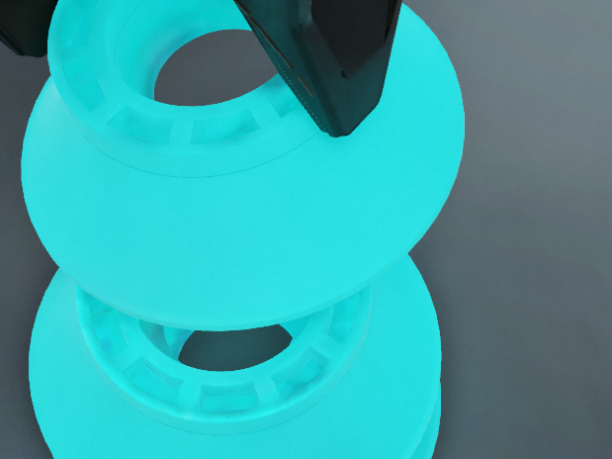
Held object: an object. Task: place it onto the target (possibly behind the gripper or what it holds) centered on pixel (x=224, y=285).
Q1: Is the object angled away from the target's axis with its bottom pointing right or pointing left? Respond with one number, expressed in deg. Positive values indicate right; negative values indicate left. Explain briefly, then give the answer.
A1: Bottom at (242, 140)
20 mm back along its center line: (213, 50)
If it were straight, that would be at (232, 65)
The difference has a component of 16.4 px left
At about 7.58 px/mm, that's 16.4 / 7.58 = 2.2 mm
Its top leans asin(2.2 / 20) = 6° that way, so its bottom points right
Answer: 6

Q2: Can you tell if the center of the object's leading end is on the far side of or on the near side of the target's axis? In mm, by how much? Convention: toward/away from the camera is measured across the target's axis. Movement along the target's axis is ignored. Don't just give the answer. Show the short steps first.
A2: Bottom at (242, 140), target at (224, 285)
Gap along the axis ≈ 11.9 mm
Pushed straight on, it lands at (248, 180)
Its miss has a component of 99.9 px to the far side
Scale that way ≈ 6.18 px/mm
Offset = 99.9 / 6.18 = 16.2 mm
Answer: Far side, 16.2 mm

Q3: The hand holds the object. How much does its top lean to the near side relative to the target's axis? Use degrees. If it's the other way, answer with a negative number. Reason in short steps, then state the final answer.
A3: If it were straight, the object would be seen about 30° from end-on
It's seen about 38° from end-on
Its top leans 38 - 30 = 8° to the far side, so its bottom points to the near side
Answer: -8

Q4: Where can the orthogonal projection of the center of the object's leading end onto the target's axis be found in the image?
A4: (217, 248)

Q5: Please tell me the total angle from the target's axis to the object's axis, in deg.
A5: 10°

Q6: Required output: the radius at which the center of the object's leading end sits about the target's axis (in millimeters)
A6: 17.2 mm
